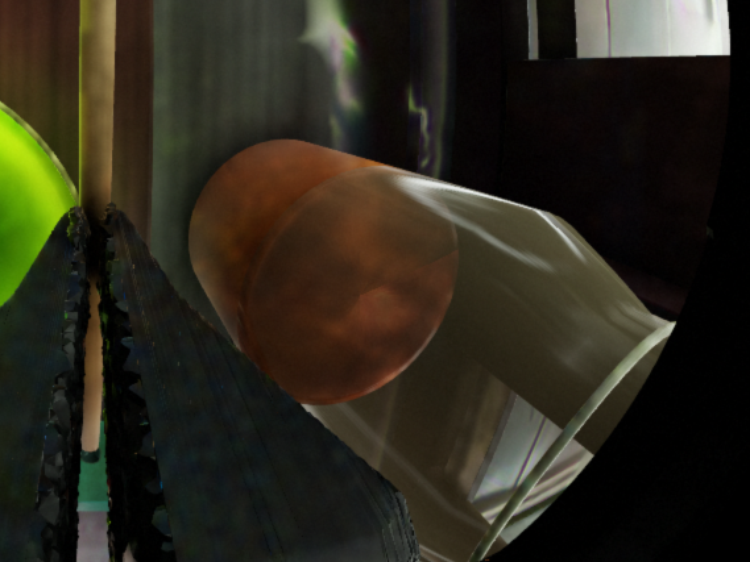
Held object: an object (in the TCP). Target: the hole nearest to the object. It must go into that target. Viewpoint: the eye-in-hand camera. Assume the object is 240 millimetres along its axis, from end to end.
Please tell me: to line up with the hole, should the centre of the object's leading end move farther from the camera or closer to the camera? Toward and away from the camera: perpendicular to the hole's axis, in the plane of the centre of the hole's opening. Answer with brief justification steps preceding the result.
Leading end at (89, 443), hole at (90, 454)
Gap along the axis ≈ 21.1 mm
Pushed straight in, it lands at (89, 463)
Its miss has a component of 8.8 px closer to the camera
Scale that way ≈ 2.28 px/mm
Offset = 8.8 / 2.28 = 3.9 mm
=> Farther
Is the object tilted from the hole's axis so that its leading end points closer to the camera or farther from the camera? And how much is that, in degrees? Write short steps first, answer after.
If it were straight, the object would be seen about 22° from end-on
It's seen about 22° from end-on
Its rear end leans 22 - 22 = 0°
=> 0°
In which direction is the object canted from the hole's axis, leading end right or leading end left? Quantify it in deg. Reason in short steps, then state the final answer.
Leading end at (89, 443)
50 mm back along its center line: (91, 378)
If it were straight, that would be at (90, 377)
The difference has a component of 0.6 px right
At about 3.67 px/mm, that's 0.6 / 3.67 = 0.2 mm
Its rear end leans asin(0.2 / 50) = 0° that way
=> 0°
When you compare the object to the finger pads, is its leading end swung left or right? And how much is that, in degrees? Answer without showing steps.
0°
